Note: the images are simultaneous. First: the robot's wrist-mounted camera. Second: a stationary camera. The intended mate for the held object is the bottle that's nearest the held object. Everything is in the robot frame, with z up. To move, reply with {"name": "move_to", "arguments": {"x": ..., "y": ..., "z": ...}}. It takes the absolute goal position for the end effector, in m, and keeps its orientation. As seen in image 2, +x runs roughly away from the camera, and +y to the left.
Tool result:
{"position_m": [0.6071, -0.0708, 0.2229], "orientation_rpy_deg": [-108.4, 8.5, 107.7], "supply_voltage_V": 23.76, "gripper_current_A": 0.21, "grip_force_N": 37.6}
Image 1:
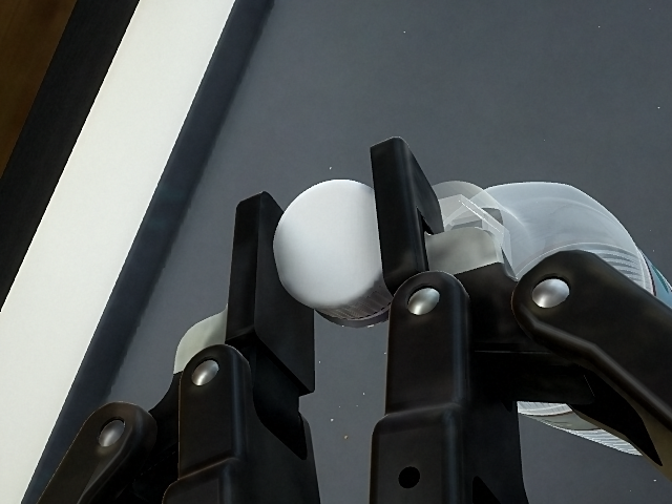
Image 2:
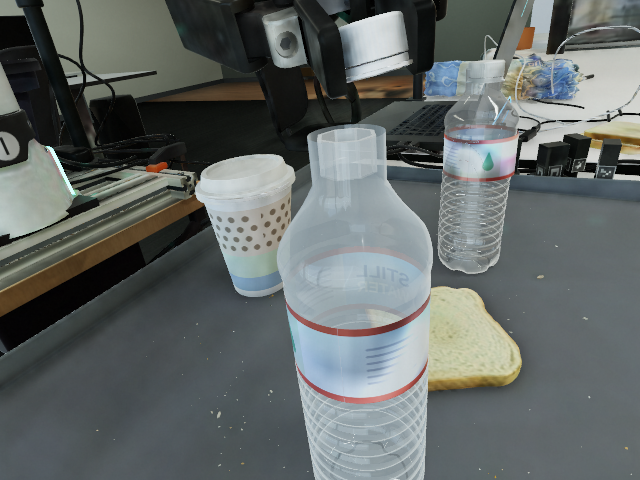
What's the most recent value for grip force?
37.6 N
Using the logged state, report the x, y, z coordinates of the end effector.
[0.6071, -0.0708, 0.2229]
